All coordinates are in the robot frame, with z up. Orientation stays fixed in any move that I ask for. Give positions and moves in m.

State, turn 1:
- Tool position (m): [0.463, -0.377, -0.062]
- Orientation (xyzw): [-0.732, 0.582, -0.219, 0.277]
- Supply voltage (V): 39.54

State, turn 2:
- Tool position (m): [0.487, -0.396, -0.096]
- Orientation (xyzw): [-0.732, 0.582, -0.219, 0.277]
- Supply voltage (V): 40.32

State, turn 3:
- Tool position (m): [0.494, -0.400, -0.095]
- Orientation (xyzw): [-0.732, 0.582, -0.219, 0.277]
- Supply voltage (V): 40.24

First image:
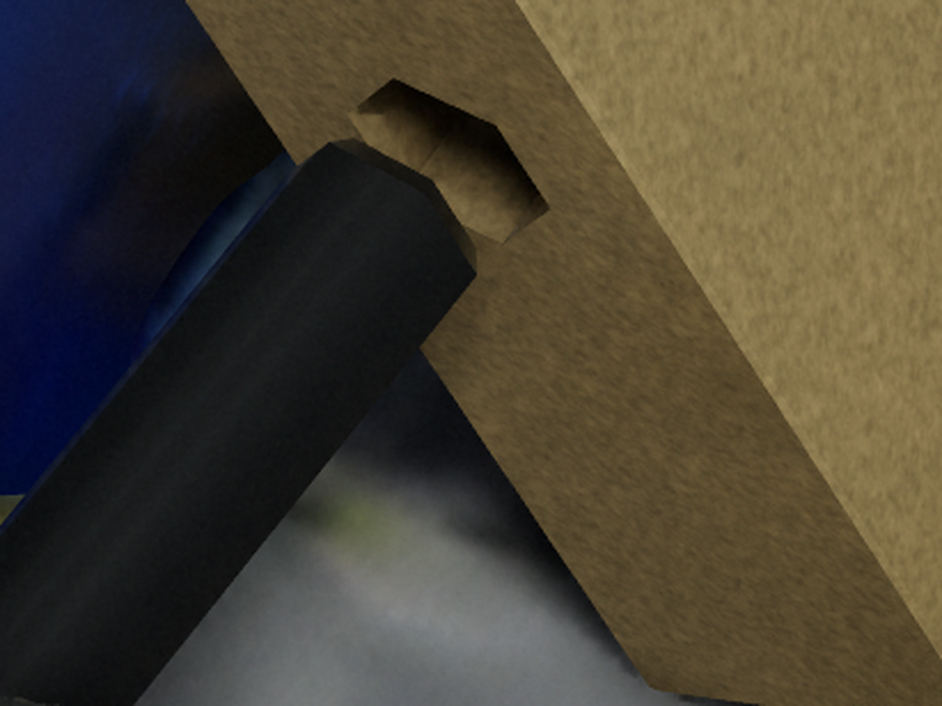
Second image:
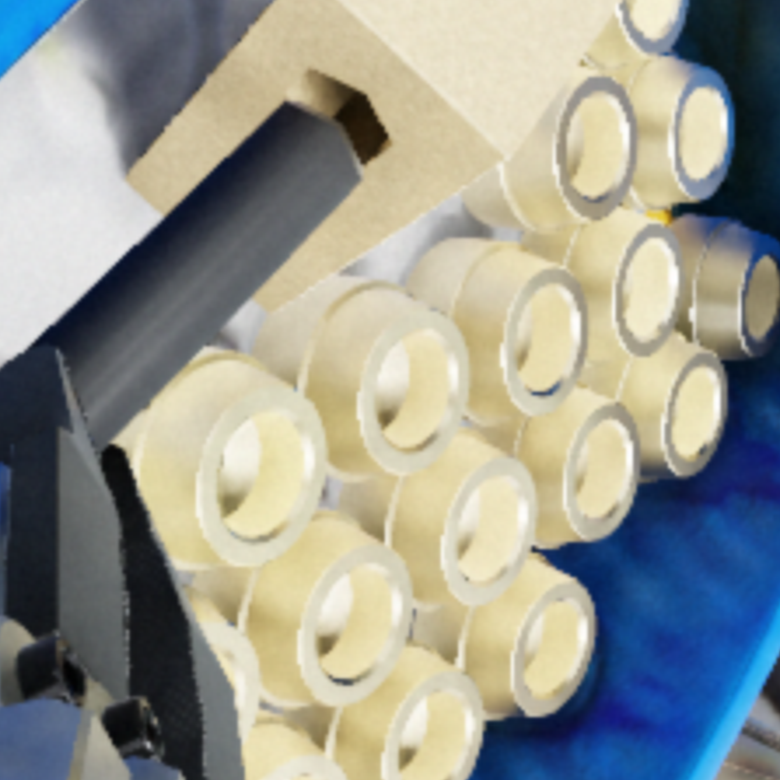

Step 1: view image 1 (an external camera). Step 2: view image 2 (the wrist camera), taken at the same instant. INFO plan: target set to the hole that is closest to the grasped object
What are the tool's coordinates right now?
[0.494, -0.400, -0.095]
